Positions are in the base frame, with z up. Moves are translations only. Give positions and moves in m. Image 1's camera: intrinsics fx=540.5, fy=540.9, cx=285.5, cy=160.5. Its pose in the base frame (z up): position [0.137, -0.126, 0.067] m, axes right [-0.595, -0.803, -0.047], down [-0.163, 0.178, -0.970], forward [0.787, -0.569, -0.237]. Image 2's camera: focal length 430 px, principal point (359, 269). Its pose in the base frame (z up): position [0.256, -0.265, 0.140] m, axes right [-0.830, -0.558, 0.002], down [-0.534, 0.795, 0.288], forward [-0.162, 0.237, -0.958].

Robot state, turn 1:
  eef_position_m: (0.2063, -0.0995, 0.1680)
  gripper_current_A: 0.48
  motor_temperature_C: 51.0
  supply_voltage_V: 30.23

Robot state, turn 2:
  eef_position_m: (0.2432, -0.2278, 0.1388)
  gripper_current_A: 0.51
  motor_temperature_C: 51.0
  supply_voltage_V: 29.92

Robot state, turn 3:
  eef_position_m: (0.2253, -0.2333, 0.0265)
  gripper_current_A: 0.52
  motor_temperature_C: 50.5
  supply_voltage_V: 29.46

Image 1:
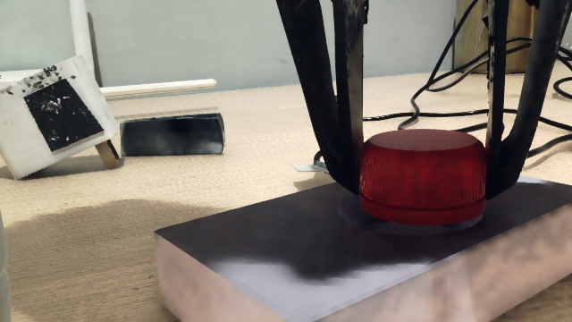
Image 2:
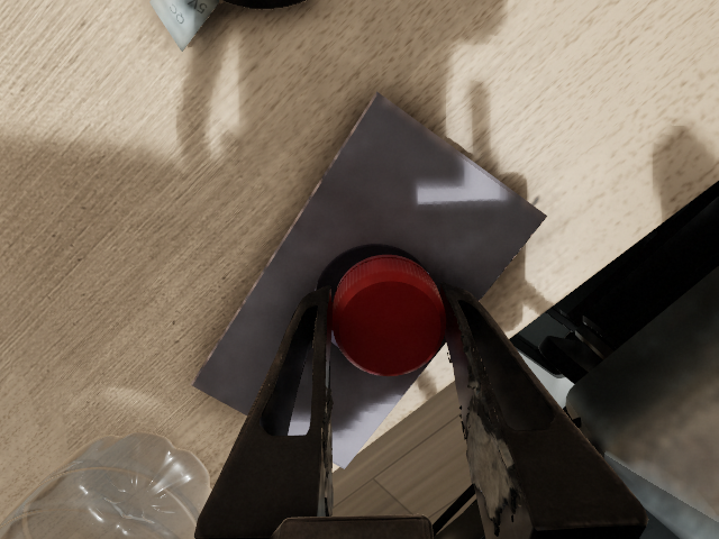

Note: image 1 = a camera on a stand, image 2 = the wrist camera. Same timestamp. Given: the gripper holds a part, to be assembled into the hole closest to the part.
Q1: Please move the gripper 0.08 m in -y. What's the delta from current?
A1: (0.0000, -0.0800, 0.0000)
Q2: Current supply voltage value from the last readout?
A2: 29.46 V
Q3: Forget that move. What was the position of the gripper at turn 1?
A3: (0.2063, -0.0995, 0.1680)
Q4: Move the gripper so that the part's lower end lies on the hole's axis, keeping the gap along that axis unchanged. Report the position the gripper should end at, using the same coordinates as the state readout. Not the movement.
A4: (0.2279, -0.2313, 0.0265)
